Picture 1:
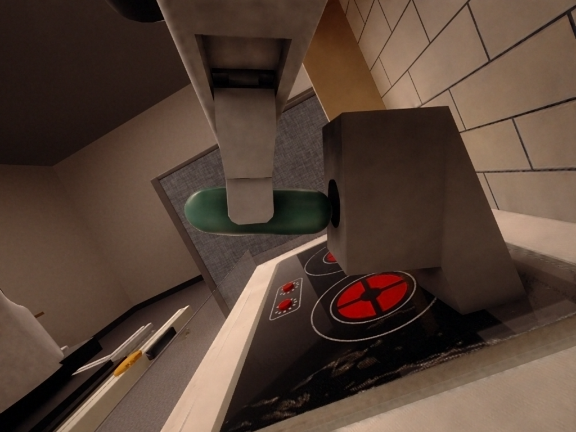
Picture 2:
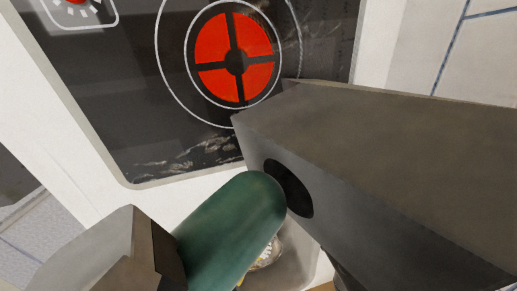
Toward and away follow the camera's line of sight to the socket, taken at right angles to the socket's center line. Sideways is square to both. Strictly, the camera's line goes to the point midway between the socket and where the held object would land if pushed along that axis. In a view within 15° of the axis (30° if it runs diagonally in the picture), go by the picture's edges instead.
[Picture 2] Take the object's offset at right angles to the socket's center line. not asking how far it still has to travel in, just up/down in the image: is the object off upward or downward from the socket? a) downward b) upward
b
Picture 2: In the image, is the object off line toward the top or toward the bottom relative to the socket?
Toward the top
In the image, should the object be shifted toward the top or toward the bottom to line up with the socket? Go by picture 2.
Toward the bottom
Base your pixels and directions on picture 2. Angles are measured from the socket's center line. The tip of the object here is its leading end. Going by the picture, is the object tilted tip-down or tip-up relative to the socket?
tip-up
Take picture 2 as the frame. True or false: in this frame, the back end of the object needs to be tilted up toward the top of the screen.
True
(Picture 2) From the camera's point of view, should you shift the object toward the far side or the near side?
The near side
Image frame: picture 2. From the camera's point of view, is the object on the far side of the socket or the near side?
The far side
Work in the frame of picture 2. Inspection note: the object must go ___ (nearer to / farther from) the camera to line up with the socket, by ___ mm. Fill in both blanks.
Nearer to, 1.5 mm
